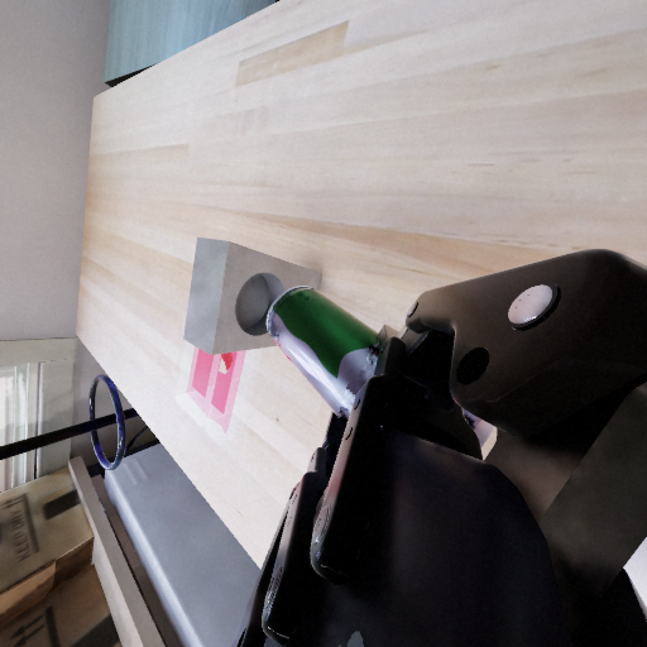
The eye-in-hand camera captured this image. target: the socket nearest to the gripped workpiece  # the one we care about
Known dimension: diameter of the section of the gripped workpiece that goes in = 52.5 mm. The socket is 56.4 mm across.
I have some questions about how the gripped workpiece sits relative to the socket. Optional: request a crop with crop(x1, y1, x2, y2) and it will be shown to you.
crop(170, 150, 430, 410)
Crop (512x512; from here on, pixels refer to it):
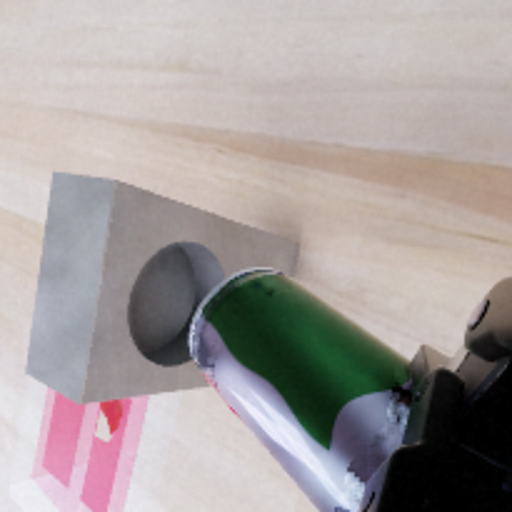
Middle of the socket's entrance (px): [183, 305]
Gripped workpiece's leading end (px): [246, 325]
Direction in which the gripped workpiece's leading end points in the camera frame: [-0.61, -0.50, 0.61]
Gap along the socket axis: 37 mm
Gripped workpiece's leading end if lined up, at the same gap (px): [245, 325]
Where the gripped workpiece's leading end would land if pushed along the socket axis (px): [183, 304]

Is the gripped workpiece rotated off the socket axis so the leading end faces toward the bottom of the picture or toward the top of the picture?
Up

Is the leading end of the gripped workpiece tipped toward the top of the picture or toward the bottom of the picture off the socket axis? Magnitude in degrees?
Up, 17.2°

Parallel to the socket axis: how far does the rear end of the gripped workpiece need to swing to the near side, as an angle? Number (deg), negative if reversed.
-10.0

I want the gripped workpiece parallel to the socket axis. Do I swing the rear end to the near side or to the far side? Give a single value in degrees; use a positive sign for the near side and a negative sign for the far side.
-10.0
